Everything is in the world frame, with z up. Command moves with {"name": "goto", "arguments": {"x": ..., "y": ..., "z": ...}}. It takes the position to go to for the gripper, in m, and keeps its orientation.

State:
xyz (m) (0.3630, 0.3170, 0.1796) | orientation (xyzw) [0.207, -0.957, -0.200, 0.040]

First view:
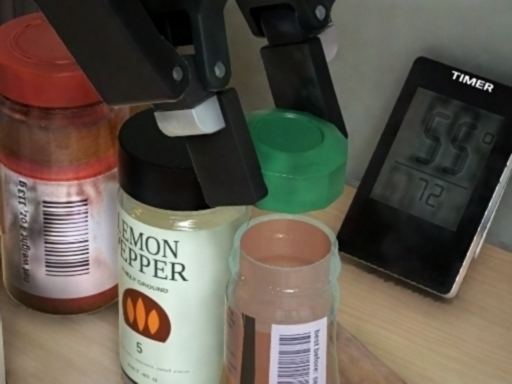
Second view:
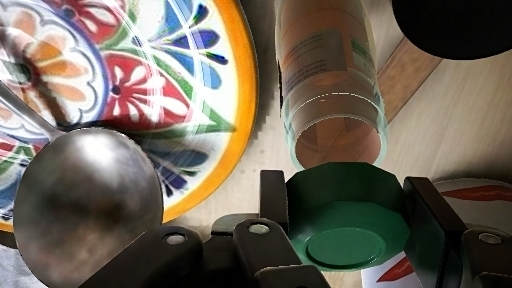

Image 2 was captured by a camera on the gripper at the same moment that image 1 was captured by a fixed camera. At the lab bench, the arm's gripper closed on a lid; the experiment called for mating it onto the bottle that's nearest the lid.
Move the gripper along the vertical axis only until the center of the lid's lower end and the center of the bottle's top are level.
{"name": "goto", "arguments": {"x": 0.3630, "y": 0.3170, "z": 0.1544}}
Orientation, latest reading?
[0.207, -0.957, -0.200, 0.040]
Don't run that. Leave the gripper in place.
{"name": "goto", "arguments": {"x": 0.3630, "y": 0.3170, "z": 0.1796}}
